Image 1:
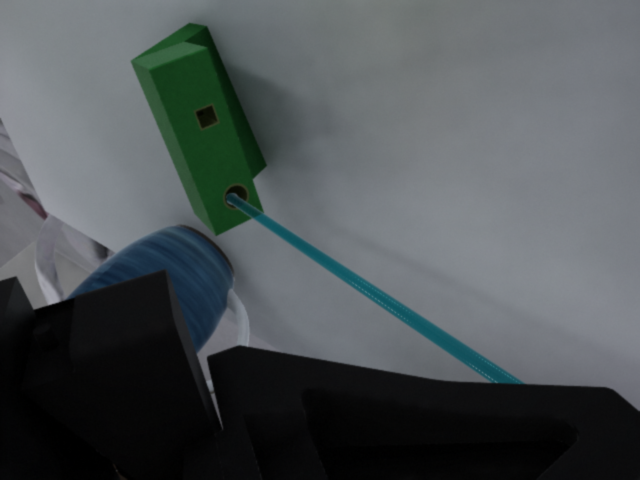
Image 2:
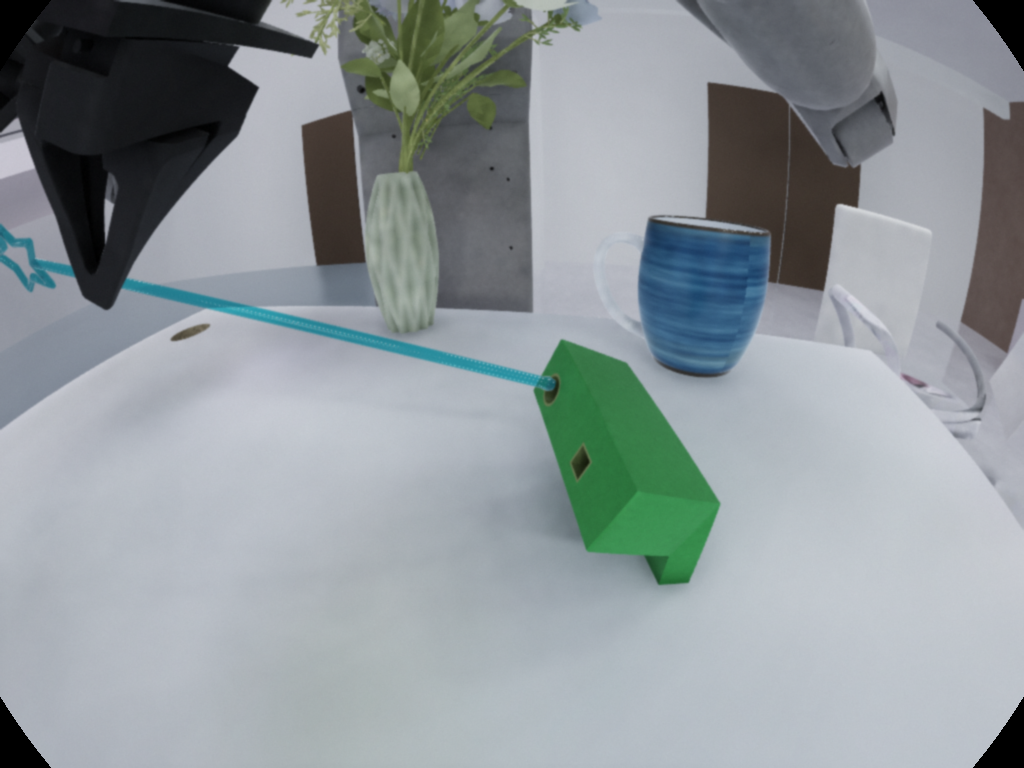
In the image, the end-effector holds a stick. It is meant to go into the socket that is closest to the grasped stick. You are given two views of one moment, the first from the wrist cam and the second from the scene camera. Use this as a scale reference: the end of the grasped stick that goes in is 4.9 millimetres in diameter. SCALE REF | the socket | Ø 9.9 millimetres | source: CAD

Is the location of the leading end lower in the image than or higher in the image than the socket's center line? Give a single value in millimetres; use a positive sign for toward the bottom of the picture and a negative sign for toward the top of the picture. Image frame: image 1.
-1

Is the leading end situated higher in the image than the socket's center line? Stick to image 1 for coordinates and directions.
Yes

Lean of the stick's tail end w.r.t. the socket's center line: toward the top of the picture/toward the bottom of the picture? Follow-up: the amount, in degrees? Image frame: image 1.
Up, 1°

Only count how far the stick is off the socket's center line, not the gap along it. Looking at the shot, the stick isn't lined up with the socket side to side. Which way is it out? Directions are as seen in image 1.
Left

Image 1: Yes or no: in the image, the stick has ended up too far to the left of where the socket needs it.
Yes

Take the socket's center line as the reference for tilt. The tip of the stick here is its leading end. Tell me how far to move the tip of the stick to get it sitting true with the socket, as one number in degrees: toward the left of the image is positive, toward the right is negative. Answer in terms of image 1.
-3°

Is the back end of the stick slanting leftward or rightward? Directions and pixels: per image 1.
It slants rightward.
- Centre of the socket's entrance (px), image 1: x=236, y=196
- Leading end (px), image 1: x=229, y=197
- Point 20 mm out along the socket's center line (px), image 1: x=254, y=211
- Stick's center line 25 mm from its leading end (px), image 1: x=256, y=214
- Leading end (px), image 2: x=554, y=385
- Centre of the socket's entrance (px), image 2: x=551, y=389
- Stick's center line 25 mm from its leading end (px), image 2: x=485, y=368
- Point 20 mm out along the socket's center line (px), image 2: x=499, y=374
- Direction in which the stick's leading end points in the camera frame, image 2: [0.92, 0.22, 0.31]
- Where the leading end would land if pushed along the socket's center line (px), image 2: x=556, y=385
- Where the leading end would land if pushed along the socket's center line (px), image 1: x=229, y=196

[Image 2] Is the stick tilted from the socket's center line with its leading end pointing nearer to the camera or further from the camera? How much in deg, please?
Nearer, 2°

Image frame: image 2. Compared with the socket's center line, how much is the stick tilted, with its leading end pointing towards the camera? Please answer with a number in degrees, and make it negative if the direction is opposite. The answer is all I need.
2

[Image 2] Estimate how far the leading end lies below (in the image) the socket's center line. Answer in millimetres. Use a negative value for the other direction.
-2

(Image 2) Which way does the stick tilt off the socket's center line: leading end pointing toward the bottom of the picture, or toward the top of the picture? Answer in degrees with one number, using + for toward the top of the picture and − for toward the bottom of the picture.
3

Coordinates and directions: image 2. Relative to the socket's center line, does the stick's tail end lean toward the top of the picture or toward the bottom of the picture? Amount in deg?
Down, 3°
